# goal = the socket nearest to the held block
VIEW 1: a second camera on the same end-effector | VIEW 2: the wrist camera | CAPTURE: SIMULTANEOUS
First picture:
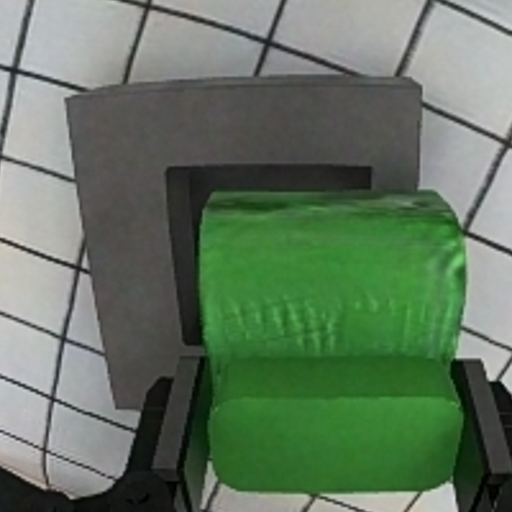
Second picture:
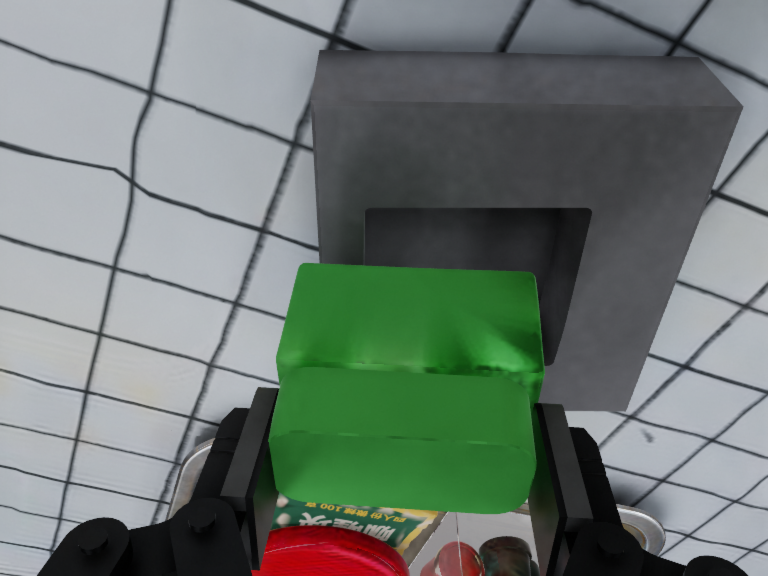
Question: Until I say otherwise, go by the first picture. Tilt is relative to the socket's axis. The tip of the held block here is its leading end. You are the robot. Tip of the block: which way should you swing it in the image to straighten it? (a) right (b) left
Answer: a

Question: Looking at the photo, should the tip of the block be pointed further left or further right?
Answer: It should be pointed further right.

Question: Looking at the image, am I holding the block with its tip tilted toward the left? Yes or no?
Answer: Yes

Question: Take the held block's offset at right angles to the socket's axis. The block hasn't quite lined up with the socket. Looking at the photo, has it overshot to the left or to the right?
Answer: It has overshot to the right.

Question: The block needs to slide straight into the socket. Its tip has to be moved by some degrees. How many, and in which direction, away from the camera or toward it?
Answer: 2 degrees, toward the camera.

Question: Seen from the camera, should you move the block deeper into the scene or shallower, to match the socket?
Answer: Deeper
